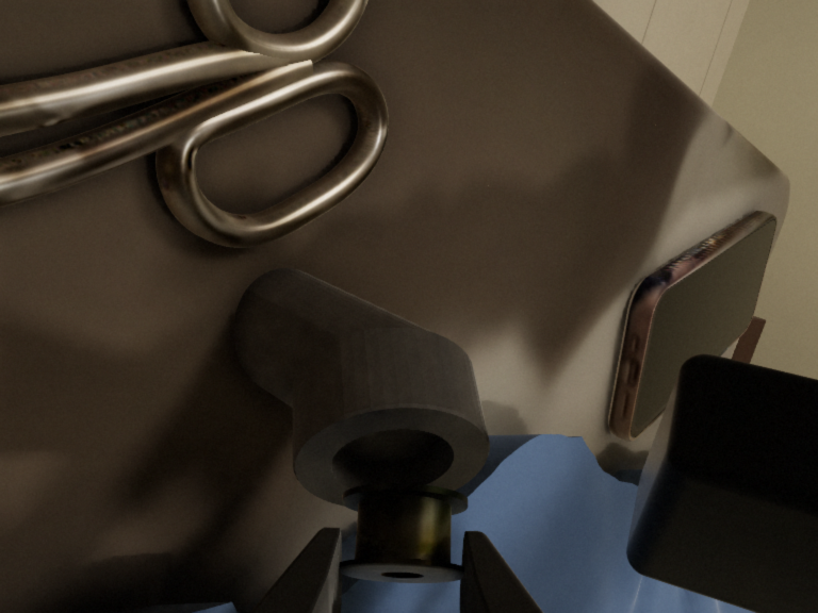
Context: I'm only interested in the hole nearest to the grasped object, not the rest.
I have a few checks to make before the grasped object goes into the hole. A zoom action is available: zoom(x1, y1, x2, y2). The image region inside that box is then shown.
zoom(250, 313, 550, 613)
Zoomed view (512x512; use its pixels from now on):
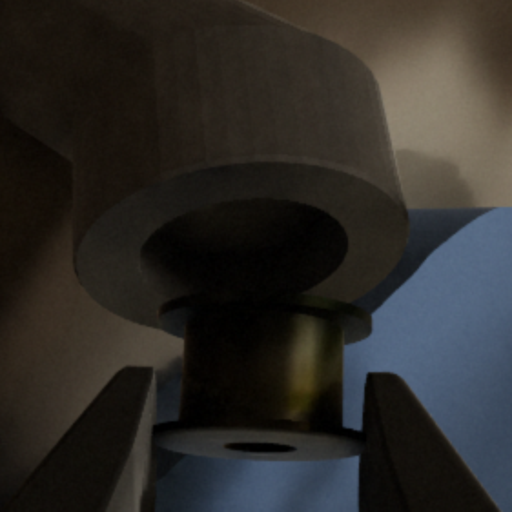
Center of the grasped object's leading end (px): (264, 317)
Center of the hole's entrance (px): (243, 256)
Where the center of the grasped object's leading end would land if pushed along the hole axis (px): (253, 217)

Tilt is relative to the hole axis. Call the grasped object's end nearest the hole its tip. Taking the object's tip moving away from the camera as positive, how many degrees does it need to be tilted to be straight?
14°

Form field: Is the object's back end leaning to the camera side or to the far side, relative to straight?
The back end leans 14° to the far side.
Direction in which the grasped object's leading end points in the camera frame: [0.04, -0.88, 0.47]
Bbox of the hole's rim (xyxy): [137, 198, 347, 307]

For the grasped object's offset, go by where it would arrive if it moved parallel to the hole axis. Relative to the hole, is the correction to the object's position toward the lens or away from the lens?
Away from the lens

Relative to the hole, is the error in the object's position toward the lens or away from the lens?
Toward the lens

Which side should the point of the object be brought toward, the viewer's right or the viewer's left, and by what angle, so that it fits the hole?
The viewer's left, 9°

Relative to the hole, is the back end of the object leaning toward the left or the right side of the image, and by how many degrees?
Toward the left side, 9 degrees
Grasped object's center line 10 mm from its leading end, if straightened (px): (276, 419)
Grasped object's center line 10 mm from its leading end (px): (260, 427)
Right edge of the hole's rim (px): (348, 243)
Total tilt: 17°
